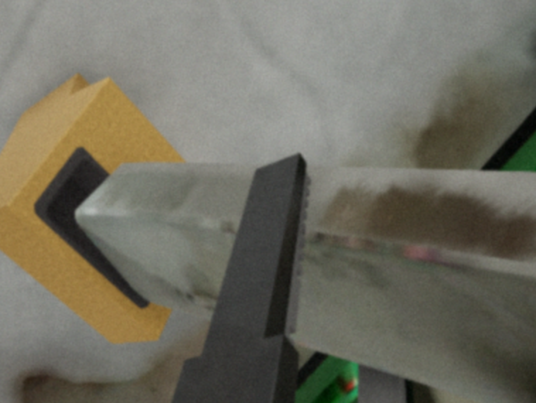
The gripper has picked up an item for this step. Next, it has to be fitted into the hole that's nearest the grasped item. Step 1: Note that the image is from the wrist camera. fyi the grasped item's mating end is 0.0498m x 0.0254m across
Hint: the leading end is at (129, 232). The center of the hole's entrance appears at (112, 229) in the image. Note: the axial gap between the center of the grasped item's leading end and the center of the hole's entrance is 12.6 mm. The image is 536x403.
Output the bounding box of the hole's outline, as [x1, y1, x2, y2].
[42, 155, 171, 301]
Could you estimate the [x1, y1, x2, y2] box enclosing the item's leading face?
[71, 168, 179, 295]
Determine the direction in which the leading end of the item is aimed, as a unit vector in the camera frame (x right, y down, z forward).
[-0.69, 0.04, 0.72]
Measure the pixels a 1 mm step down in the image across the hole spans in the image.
2.6
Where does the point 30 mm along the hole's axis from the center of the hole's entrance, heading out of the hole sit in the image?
(164, 216)
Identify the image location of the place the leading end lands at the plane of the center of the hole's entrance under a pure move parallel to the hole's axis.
(108, 237)
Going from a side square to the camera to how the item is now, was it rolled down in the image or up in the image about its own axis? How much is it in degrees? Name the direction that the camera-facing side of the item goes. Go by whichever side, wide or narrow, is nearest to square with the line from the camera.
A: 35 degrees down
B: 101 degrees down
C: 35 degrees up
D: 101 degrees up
C
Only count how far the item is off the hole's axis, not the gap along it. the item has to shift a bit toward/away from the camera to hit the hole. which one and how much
away, 2.6 mm
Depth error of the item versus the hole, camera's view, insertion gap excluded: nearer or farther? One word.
nearer
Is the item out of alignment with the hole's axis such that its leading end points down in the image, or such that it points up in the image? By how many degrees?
12 degrees up
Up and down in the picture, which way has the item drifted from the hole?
Down
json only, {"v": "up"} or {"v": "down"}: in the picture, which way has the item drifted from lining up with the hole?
{"v": "down"}
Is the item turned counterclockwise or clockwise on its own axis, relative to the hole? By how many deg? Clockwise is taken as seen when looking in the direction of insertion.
5 degrees clockwise
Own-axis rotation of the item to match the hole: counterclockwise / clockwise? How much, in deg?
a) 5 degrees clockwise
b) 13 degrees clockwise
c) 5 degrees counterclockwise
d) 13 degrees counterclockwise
c
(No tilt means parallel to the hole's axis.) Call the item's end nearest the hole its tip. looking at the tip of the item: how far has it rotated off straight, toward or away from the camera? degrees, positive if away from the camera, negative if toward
+9°
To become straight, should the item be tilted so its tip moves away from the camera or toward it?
It should be tilted so its tip moves toward the camera.
